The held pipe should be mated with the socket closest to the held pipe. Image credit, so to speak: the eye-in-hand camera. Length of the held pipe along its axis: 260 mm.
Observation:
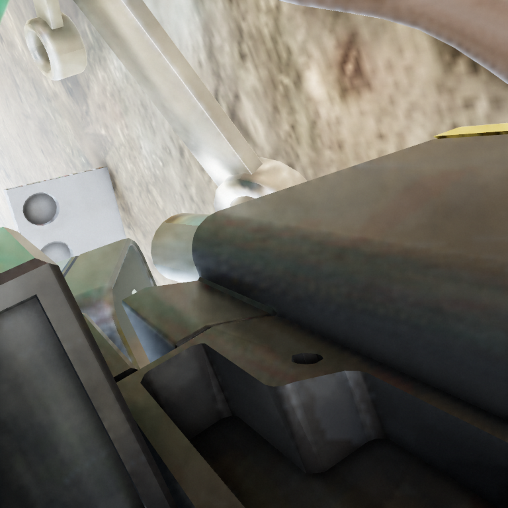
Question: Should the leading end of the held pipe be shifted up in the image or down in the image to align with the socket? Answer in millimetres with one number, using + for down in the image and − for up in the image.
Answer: -3.3

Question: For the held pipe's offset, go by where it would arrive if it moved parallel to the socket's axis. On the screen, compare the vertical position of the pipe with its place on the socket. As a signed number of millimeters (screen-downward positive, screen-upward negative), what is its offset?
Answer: +3.3 mm

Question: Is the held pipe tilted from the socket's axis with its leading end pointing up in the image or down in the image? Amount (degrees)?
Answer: Unclear from this view: somewhere between 27° up and 6° down. A closer look or another angle would help.

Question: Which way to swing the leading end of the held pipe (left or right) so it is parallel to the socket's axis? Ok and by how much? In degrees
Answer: Can't tell exactly from this view: probably between 11° left and 23° right. I'd look again from closer, or from another side.

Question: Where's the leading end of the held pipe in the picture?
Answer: (182, 246)

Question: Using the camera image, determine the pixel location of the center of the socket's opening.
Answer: (41, 209)

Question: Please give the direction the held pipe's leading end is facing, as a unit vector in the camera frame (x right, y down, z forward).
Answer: [-0.60, -0.09, 0.80]

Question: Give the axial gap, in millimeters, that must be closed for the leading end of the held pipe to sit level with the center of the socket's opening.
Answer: Hard to tell from nearly end-on: roughly 239 to 287 mm. A side view would settle it.

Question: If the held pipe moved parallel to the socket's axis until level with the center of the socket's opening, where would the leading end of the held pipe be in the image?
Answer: (37, 213)

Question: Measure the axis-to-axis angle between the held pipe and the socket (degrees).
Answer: 5
